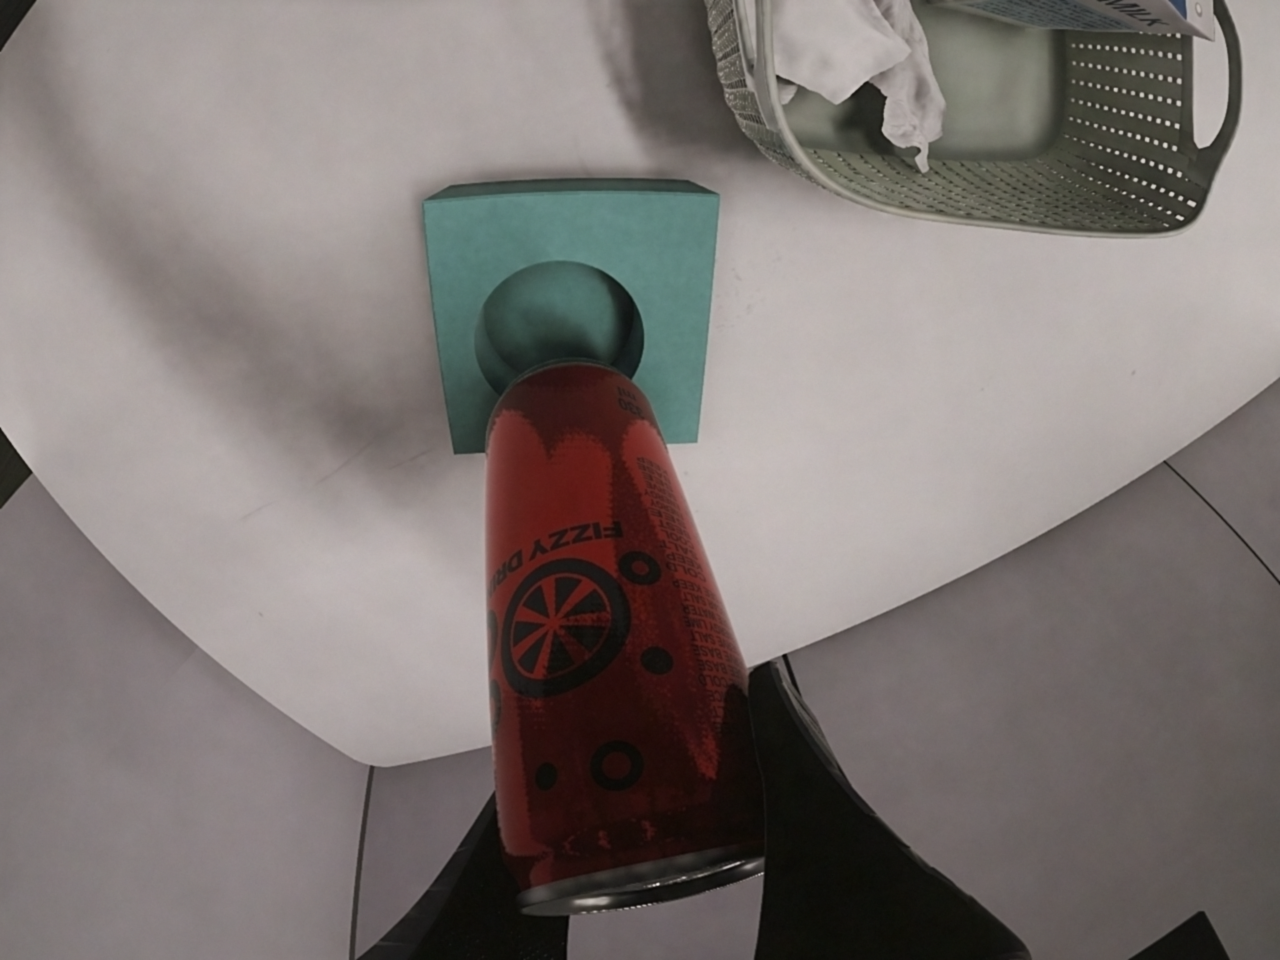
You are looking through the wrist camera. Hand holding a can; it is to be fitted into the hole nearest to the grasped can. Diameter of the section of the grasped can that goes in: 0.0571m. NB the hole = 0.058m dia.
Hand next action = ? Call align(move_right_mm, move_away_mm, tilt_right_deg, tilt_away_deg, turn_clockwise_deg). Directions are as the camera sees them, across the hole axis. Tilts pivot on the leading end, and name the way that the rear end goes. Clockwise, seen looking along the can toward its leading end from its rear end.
align(-2.6, -25.6, -4, -5, 0)
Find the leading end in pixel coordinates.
x=569, y=423
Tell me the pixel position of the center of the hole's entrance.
x=559, y=343
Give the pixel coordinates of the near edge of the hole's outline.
x=557, y=260
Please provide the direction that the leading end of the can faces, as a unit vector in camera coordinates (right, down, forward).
[-0.20, -0.65, 0.73]
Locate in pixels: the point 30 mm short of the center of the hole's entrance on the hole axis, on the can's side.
x=559, y=381
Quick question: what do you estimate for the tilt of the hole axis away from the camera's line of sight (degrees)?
22 degrees
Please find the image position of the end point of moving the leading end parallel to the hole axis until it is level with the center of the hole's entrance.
x=568, y=409
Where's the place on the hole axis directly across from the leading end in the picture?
x=559, y=355
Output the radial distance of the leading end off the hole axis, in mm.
26 mm
